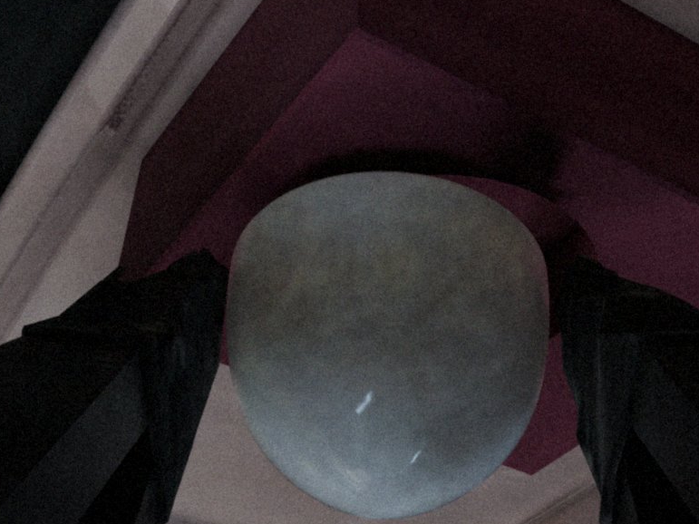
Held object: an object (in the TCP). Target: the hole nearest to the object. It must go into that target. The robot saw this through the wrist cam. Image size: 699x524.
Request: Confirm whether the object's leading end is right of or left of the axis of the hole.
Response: left
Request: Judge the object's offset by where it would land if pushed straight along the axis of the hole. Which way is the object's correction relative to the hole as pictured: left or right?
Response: Right
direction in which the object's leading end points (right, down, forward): [0.02, -0.69, 0.72]
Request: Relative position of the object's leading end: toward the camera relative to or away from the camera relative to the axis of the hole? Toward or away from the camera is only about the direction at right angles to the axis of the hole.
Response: toward
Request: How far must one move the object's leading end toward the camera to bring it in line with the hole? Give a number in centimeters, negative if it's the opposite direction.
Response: -1.08
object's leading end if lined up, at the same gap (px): (443, 326)
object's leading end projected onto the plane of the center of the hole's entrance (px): (389, 225)
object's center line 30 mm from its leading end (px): (379, 496)
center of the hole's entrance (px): (443, 277)
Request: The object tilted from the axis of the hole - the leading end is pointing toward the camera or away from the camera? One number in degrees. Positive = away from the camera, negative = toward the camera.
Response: 2
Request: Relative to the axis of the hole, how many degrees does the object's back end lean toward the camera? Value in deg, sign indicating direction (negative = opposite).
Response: 2
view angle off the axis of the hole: 53 deg
